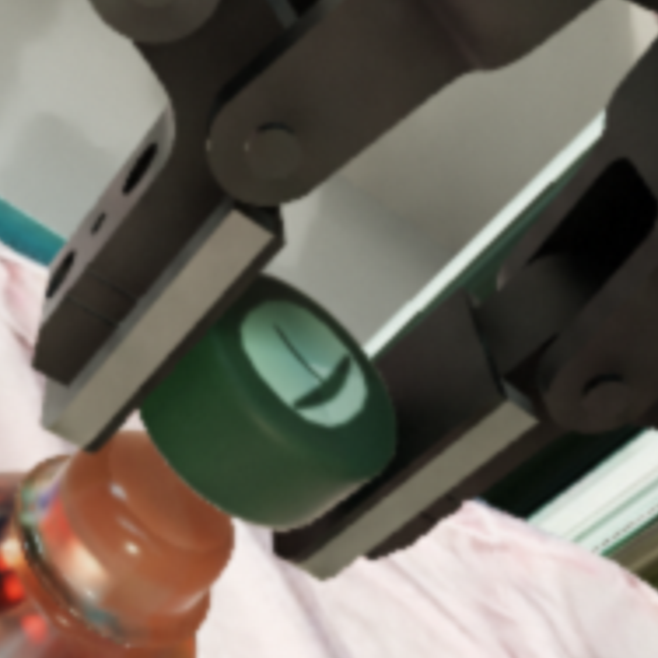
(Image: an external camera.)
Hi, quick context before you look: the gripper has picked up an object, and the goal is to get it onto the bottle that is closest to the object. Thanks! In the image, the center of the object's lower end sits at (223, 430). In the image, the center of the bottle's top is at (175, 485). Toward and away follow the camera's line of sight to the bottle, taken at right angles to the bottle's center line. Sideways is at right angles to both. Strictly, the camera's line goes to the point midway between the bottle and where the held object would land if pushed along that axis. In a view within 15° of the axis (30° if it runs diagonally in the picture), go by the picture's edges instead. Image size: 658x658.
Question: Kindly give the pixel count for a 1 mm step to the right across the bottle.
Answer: 7.5
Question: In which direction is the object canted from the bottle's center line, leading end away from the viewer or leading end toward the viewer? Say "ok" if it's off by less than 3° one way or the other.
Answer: away
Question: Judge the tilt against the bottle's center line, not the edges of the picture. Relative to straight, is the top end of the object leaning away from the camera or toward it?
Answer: It leans 5 degrees toward the camera.
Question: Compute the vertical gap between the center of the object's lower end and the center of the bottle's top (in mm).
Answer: 11 mm
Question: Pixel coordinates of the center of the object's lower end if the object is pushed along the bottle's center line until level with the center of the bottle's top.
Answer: (172, 483)
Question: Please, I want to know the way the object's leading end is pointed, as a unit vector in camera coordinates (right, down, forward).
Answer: [-0.57, 0.52, 0.64]
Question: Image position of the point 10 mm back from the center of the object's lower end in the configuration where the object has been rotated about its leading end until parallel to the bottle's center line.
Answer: (273, 378)
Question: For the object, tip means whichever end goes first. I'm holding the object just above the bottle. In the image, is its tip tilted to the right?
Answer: No
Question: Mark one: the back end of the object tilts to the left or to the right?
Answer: right
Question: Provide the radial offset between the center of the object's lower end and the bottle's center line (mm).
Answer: 1 mm
